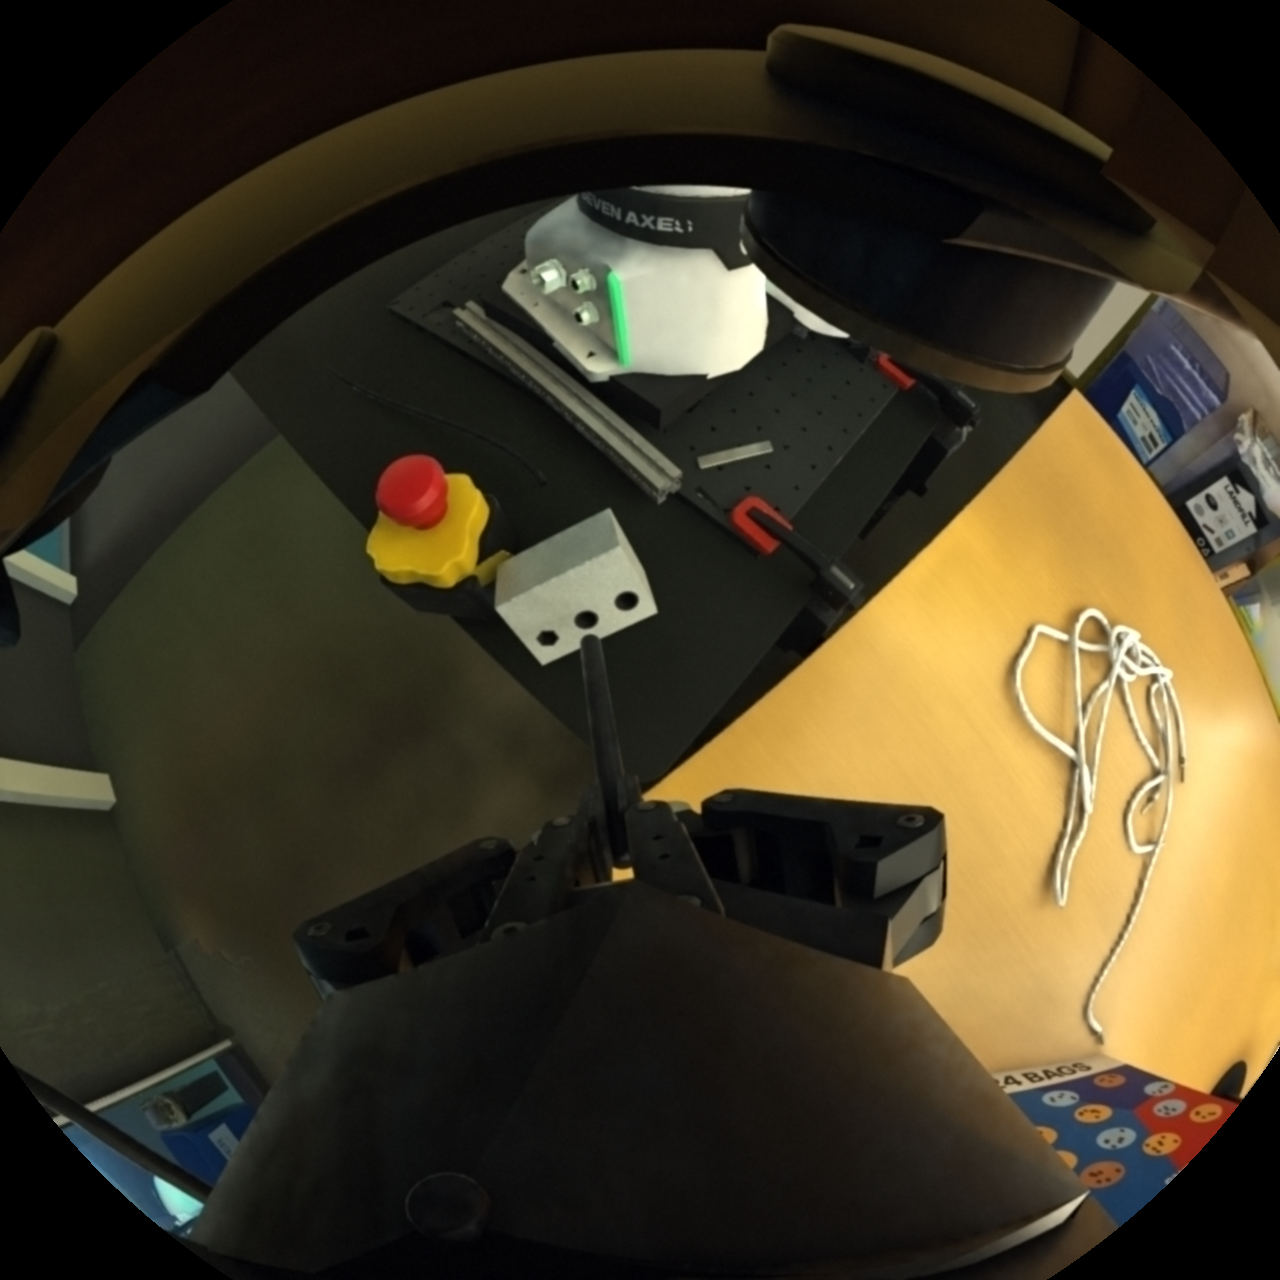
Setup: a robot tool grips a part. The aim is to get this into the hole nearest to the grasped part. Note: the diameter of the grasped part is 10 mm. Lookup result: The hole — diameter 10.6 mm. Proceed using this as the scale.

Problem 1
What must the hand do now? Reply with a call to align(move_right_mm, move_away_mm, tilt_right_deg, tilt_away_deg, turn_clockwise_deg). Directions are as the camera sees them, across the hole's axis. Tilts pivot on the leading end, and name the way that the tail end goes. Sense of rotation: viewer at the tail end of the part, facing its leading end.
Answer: align(-0.1, 3.8, 1, 7, 0)
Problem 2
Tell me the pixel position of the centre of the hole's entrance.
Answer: [586, 620]
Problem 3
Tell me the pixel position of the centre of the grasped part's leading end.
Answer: [589, 639]
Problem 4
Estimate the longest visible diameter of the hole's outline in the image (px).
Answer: 20 px
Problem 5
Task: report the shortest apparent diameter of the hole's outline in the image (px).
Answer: 16 px
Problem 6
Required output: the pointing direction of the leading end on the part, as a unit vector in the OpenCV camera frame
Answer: [-0.16, -0.57, 0.81]
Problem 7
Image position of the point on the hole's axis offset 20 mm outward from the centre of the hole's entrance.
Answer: [590, 645]
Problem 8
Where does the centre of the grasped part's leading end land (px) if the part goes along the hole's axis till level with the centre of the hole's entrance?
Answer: [585, 614]
